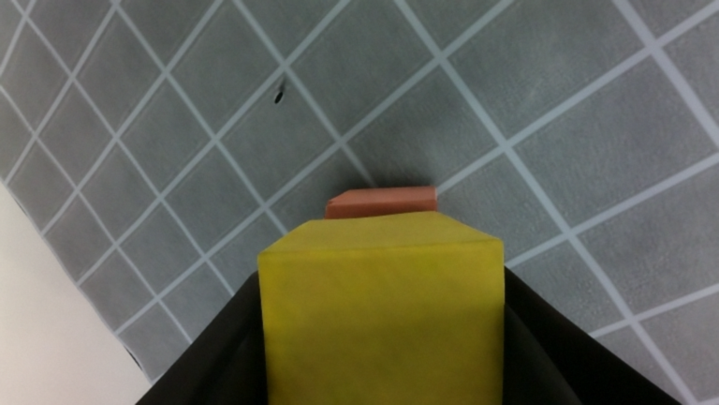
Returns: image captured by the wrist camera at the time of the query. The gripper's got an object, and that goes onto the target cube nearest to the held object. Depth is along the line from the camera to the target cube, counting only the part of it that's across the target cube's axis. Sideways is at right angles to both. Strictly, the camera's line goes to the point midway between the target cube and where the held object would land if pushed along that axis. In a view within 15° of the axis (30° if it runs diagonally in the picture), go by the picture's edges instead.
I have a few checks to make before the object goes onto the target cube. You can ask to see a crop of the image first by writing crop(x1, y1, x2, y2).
crop(210, 35, 580, 405)
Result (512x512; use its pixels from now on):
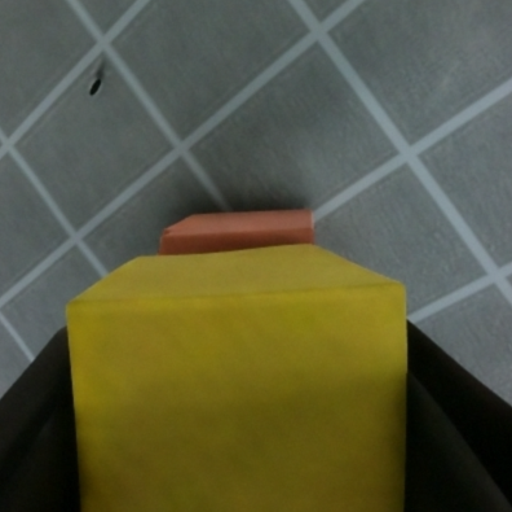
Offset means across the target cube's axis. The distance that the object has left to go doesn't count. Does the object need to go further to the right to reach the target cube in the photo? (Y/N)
N
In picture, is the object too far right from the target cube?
Yes
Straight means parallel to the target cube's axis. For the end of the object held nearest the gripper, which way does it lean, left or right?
right
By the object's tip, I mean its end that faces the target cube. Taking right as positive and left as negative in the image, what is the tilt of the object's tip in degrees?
-9°
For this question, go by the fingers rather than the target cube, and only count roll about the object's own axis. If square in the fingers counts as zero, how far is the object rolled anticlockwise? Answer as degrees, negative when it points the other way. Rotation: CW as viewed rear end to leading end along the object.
-1
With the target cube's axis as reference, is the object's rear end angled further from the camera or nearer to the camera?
Nearer
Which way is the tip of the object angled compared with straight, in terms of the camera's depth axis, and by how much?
Away from the camera, 12°
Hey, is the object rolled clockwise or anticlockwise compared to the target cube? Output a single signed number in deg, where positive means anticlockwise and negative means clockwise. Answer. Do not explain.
-2
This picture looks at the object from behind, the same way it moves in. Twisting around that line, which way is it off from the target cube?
Clockwise.
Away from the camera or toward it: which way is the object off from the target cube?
away
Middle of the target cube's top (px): (231, 313)
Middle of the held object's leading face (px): (227, 337)
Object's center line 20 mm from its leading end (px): (230, 386)
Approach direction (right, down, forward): [0.25, -0.19, 0.95]
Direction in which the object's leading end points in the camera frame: [0.04, -0.06, 1.00]
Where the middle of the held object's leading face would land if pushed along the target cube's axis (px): (233, 323)
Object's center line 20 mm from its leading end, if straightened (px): (199, 402)
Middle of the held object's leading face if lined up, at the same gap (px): (224, 327)
